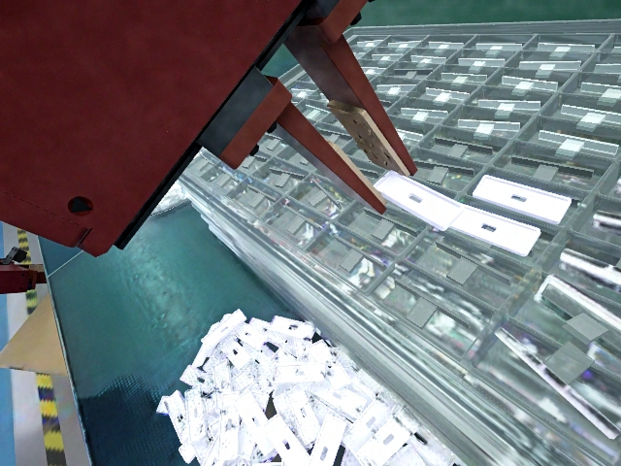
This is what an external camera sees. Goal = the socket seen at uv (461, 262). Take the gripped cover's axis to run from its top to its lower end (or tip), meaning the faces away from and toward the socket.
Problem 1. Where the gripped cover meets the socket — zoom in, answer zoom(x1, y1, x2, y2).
zoom(270, 120, 590, 440)
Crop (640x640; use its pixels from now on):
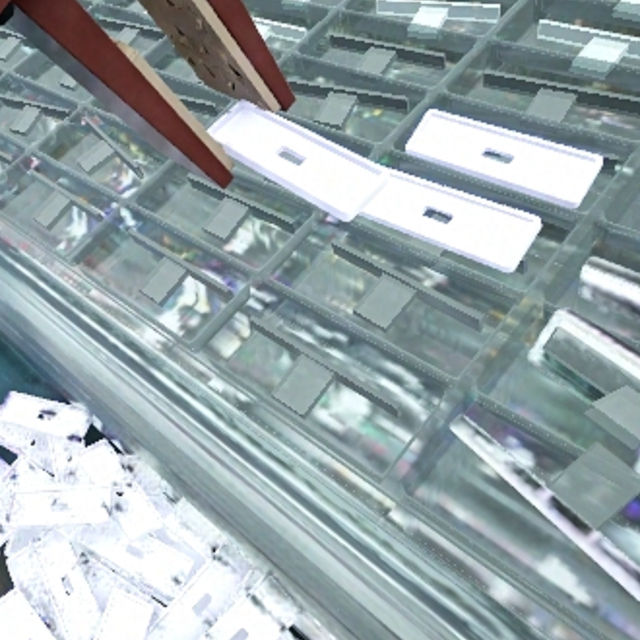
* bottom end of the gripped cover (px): (291, 161)
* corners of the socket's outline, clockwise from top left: (326, 212), (520, 297), (457, 378), (267, 275)
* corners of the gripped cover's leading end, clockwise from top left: (205, 142), (244, 108), (392, 182), (347, 225)
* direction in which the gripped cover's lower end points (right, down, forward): [0.34, 0.59, 0.74]
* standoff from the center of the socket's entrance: 0.0245 m
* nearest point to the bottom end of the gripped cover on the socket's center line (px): (381, 202)
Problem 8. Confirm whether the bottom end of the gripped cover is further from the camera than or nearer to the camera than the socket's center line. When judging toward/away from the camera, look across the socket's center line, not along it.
further
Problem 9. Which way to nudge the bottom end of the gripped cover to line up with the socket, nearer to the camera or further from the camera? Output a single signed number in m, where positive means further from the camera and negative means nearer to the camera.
-0.0131
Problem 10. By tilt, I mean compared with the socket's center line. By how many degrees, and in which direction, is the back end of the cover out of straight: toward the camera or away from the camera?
5.3°, toward the camera
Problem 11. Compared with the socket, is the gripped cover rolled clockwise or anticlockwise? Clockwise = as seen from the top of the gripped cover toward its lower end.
clockwise
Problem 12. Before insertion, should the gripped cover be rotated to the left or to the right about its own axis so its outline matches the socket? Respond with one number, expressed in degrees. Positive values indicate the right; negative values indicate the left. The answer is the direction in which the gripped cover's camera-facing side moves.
+5.2
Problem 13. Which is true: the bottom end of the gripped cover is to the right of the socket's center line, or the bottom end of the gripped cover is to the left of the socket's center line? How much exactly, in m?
0.0150 m left
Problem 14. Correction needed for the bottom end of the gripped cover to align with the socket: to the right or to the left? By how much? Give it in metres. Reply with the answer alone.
0.0150 m right
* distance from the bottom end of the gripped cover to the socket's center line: 0.0199 m
